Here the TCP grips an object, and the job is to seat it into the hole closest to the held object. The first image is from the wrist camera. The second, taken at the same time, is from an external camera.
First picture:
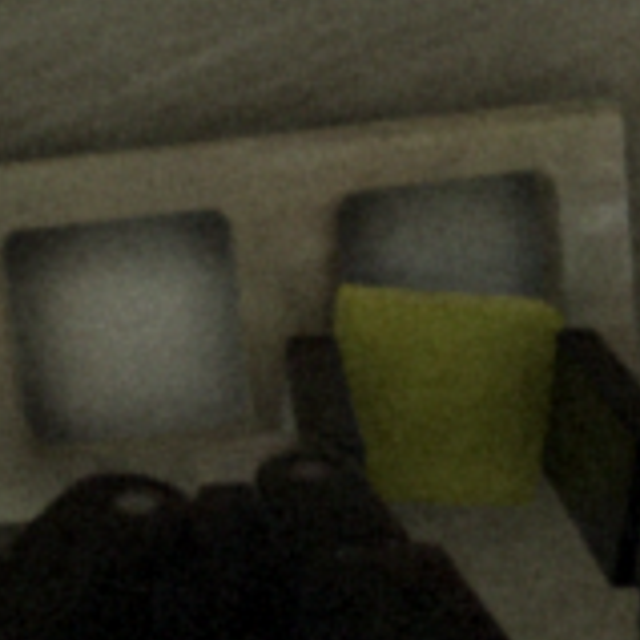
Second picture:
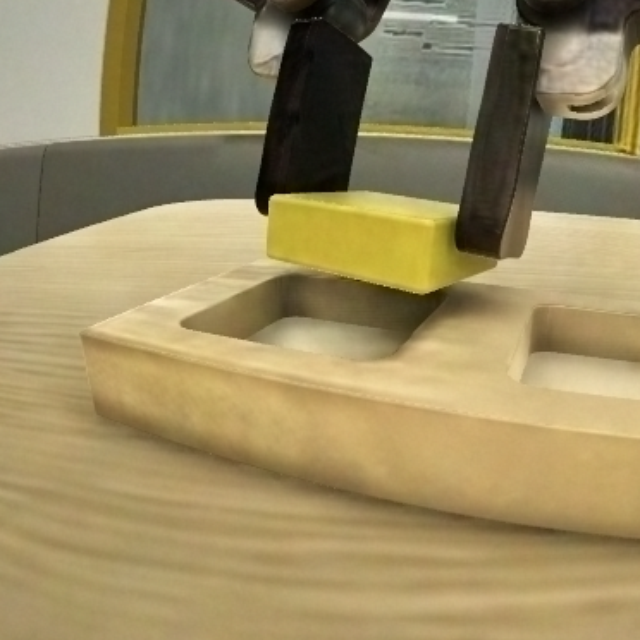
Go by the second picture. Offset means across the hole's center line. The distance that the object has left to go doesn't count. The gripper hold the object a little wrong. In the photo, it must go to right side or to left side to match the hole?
Left side
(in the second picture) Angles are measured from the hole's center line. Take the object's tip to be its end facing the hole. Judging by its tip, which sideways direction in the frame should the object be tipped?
Right
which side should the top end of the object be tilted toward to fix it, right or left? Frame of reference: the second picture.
left
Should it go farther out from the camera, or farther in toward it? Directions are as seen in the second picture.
Farther in toward the camera, 8.2 mm.
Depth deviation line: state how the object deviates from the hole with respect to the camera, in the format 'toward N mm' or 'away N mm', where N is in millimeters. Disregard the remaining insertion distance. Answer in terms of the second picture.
away 8.2 mm
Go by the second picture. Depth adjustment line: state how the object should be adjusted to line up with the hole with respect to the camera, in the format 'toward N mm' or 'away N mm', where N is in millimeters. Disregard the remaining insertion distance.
toward 8.2 mm
